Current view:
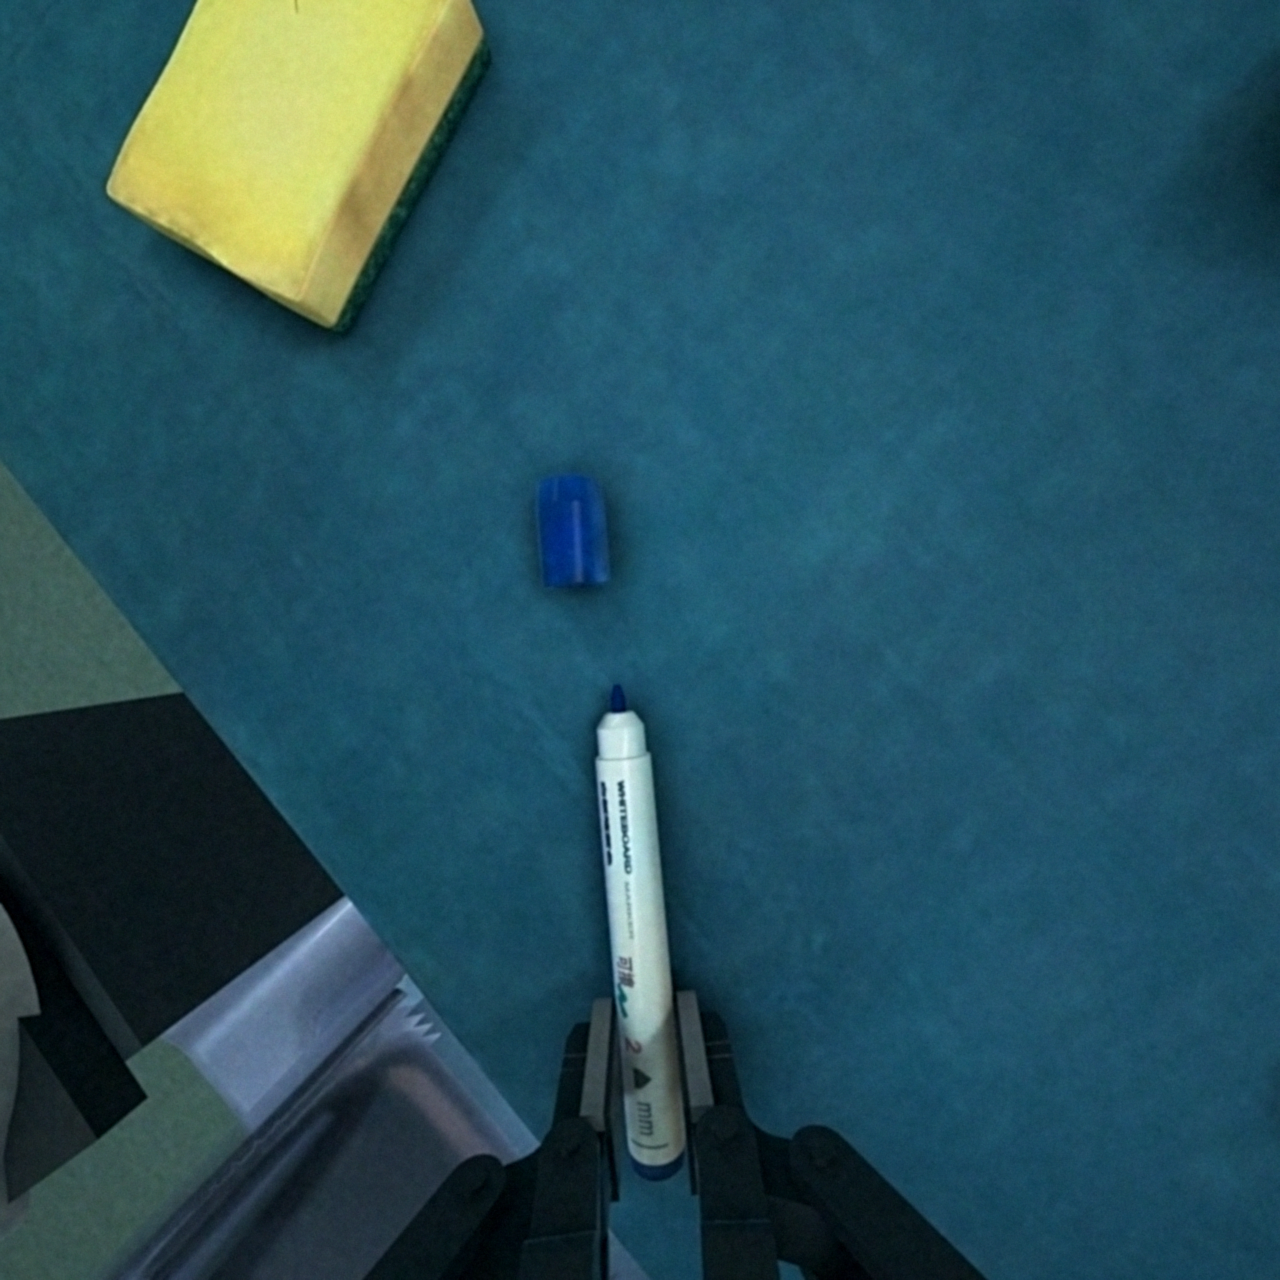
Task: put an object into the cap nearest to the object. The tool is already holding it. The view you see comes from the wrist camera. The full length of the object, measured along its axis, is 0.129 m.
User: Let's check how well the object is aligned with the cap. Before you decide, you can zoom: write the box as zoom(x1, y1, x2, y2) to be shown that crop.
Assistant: zoom(460, 490, 780, 810)
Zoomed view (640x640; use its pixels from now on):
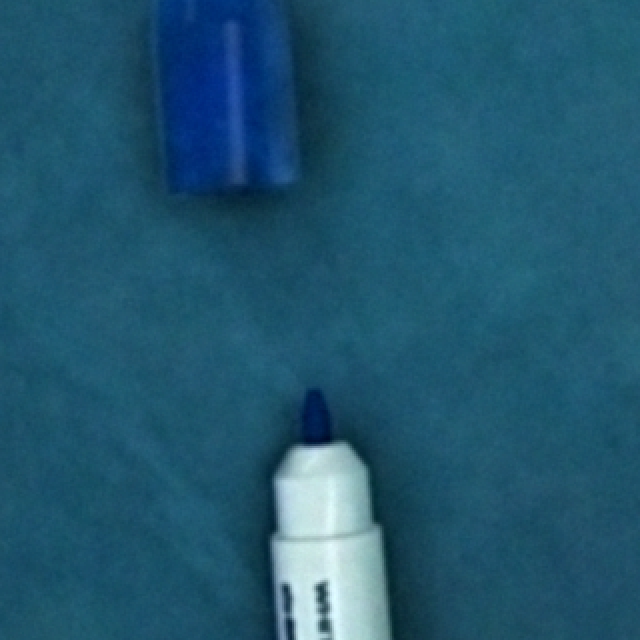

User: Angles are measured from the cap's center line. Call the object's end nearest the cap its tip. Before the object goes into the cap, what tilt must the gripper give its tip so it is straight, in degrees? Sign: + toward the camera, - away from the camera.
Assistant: +6°

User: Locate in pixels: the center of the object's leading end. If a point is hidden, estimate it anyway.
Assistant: (313, 388)

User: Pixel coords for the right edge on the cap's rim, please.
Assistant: (282, 188)

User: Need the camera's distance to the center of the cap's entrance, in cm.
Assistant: 16.3 cm

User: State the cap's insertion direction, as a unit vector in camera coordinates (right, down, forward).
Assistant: [-0.08, -1.00, -0.05]

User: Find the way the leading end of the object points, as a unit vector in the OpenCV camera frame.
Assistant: [-0.09, -0.99, 0.06]

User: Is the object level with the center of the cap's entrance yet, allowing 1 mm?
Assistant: No

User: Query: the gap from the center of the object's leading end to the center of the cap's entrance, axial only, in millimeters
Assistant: 29 mm

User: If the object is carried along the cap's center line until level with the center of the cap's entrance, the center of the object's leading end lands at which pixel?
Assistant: (297, 187)

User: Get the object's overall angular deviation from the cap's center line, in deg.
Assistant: 6°
